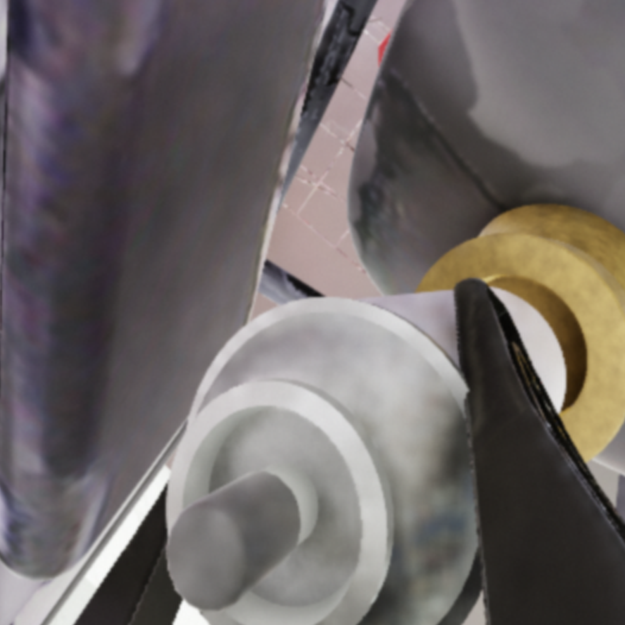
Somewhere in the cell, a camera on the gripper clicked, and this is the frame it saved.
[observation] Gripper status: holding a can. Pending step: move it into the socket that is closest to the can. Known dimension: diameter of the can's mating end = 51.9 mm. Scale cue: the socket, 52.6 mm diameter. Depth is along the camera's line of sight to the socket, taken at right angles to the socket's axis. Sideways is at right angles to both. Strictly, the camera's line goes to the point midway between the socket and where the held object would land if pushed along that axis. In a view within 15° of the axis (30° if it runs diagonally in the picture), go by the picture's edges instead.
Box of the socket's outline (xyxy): [440, 274, 587, 430]
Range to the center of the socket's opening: 24.3 cm
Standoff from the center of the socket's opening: 24.3 mm
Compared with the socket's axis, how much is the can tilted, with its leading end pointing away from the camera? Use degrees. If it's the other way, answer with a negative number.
5.3
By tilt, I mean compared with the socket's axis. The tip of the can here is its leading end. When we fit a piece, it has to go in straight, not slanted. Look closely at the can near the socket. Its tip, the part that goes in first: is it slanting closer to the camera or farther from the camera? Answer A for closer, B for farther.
B
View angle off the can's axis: 14.0°
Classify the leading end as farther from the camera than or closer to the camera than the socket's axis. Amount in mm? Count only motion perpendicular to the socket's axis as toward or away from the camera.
3.9 mm farther
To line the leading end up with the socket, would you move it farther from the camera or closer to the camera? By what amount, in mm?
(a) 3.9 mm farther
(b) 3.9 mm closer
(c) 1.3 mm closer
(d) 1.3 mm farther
b
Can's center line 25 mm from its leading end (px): (465, 380)
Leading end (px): (482, 368)
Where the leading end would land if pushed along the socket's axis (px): (502, 358)
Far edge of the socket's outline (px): (448, 379)
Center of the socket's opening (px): (510, 350)
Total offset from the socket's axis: 4.1 mm
